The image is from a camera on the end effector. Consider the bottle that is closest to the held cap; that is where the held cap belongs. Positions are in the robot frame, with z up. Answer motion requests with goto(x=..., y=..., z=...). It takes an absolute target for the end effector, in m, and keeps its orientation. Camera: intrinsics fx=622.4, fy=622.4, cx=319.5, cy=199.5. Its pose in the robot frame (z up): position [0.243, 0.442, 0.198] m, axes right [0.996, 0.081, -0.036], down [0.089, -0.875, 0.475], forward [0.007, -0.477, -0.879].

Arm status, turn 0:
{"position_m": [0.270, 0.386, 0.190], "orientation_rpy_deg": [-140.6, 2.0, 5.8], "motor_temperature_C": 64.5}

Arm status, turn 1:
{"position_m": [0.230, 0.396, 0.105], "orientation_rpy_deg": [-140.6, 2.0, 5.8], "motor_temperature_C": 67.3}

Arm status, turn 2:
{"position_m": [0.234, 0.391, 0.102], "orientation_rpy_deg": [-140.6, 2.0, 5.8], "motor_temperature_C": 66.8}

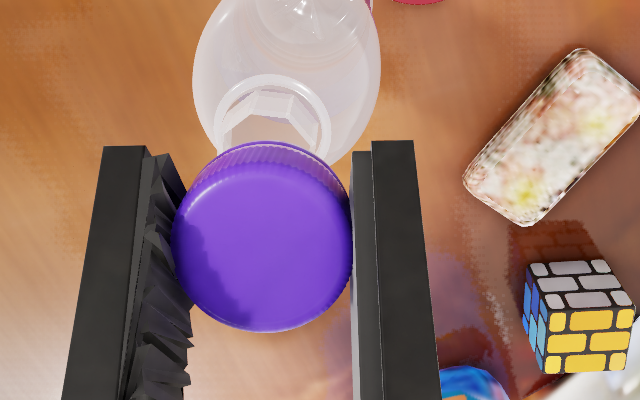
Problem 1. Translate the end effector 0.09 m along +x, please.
goto(x=0.324, y=0.391, z=0.102)

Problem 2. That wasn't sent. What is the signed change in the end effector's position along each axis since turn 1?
[0.004, -0.005, -0.003]

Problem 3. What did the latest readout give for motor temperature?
66.8 C

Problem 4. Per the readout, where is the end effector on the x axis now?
0.234

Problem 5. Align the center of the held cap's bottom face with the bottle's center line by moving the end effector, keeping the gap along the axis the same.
goto(x=0.229, y=0.386, z=0.102)
